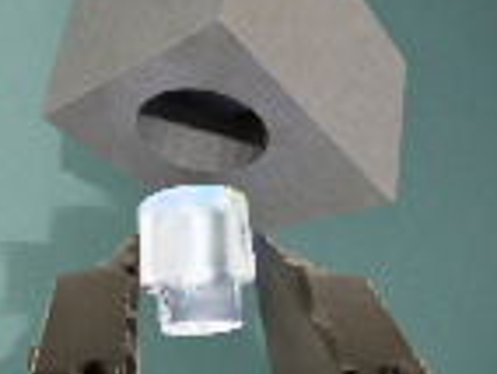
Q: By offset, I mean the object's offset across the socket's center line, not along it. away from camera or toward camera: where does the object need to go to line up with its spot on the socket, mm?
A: toward camera, 3 mm

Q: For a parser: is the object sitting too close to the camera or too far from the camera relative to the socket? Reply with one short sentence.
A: It is too far from the camera.

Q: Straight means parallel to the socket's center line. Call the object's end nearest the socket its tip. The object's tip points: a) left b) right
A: a

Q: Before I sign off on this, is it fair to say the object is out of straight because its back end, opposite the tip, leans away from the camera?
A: Yes
